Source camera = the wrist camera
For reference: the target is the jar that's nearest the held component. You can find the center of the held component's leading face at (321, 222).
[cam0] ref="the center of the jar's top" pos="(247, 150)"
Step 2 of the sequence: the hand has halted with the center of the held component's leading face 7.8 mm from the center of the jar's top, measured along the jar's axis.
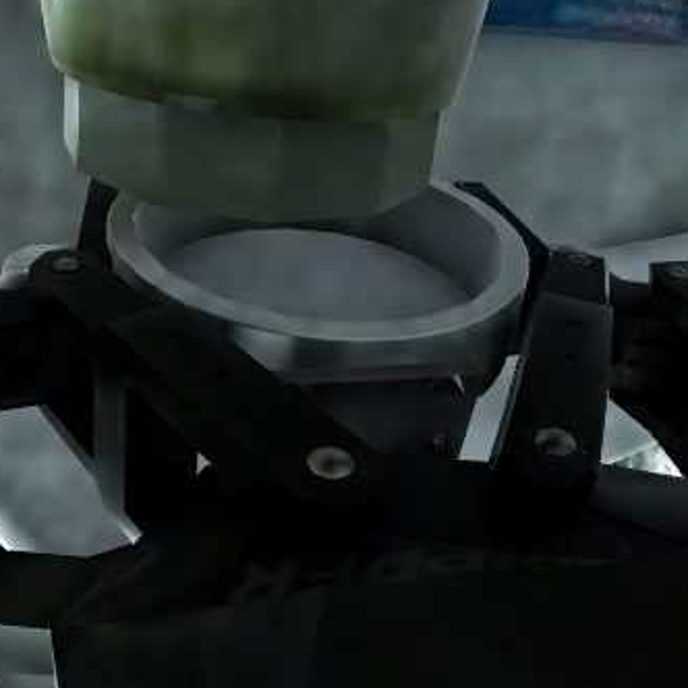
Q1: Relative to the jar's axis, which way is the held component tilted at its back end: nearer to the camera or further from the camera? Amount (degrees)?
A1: Further, 1°
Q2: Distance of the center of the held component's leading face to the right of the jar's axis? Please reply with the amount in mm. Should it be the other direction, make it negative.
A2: 15
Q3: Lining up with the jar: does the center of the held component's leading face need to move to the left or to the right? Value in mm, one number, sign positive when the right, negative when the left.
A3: -15
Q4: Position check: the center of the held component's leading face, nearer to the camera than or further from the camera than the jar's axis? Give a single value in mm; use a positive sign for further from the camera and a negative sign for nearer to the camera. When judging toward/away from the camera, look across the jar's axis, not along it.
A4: -11
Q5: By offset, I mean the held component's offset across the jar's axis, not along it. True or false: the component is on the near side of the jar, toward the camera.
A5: True
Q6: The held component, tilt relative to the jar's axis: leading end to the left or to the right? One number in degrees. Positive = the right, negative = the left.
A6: -1
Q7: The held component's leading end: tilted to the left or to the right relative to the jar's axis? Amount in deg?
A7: Left, 1°
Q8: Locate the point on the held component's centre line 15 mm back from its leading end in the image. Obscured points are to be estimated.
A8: (311, 296)
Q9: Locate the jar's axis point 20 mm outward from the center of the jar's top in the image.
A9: (236, 247)
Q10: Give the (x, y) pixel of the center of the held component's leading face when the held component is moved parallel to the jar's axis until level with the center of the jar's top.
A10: (327, 180)
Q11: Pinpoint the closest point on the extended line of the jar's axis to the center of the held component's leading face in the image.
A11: (243, 189)
